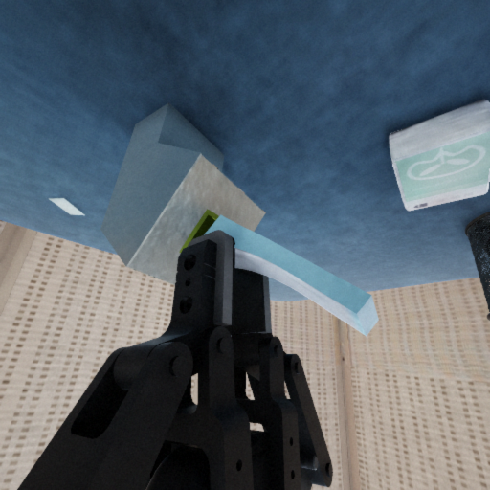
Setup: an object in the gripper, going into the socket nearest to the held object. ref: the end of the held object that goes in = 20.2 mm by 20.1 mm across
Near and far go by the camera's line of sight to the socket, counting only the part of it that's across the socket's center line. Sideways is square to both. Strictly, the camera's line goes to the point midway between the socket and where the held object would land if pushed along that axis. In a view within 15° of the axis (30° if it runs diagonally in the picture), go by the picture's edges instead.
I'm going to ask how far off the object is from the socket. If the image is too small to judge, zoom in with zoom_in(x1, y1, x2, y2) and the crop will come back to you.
zoom_in(120, 120, 340, 340)
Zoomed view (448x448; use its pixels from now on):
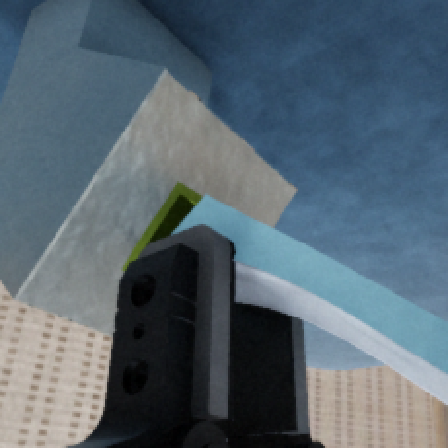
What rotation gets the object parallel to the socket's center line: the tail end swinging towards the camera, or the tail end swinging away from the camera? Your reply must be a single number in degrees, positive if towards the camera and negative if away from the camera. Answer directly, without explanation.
+1
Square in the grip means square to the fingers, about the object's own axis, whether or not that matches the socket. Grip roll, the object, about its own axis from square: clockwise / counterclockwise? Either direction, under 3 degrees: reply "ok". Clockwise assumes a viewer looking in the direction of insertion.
clockwise
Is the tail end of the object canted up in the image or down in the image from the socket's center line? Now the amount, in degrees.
up, 1 degree
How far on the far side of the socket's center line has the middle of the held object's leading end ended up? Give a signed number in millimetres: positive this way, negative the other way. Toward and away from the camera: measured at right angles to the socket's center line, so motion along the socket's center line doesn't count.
-6
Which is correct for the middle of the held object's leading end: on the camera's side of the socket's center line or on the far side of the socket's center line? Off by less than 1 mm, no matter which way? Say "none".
camera's side
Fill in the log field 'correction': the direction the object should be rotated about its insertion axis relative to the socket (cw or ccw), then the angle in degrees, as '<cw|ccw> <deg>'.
ccw 14
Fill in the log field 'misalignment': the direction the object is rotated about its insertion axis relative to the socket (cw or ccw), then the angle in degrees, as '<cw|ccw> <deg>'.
cw 14
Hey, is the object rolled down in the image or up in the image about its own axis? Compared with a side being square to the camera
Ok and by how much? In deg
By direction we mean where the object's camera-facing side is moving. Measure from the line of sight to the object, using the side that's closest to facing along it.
up, 15 degrees
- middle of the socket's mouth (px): [189, 247]
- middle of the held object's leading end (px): [202, 244]
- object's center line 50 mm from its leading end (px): [361, 339]
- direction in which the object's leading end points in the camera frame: [-0.63, -0.35, 0.70]
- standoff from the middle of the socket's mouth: 12 mm
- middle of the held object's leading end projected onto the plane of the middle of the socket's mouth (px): [177, 228]
